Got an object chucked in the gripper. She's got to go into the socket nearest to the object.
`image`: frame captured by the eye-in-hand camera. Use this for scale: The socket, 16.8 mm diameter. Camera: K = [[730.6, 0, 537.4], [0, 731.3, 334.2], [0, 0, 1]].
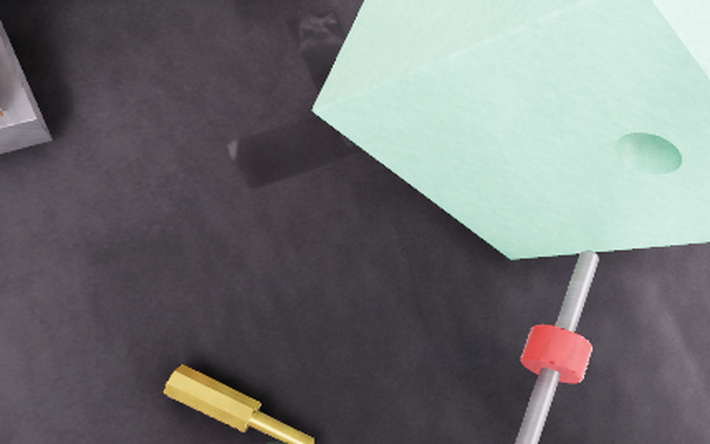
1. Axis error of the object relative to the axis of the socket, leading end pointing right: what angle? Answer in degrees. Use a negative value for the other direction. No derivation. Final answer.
1

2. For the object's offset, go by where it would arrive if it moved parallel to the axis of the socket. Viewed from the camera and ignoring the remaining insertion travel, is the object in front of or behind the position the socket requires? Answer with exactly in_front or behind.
in_front

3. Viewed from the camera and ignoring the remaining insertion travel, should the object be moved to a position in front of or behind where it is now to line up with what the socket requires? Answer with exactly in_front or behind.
behind
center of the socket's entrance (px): (648, 154)
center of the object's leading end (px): (590, 252)
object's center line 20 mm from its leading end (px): (563, 333)
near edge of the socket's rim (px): (654, 134)
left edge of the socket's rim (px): (615, 144)
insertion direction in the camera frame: [0.30, -0.91, 0.29]
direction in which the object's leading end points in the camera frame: [0.32, -0.91, 0.28]
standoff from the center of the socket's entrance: 32 mm
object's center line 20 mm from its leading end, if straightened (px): (564, 333)
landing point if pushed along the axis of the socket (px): (628, 136)
